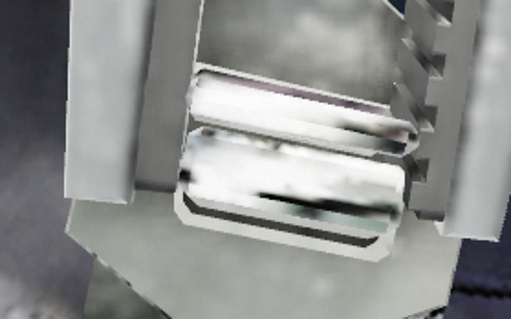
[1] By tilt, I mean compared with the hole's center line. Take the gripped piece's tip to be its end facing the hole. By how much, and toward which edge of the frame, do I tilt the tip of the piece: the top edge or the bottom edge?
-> 6° toward the top edge
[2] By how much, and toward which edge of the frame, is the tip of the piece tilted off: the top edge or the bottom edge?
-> 6° toward the bottom edge
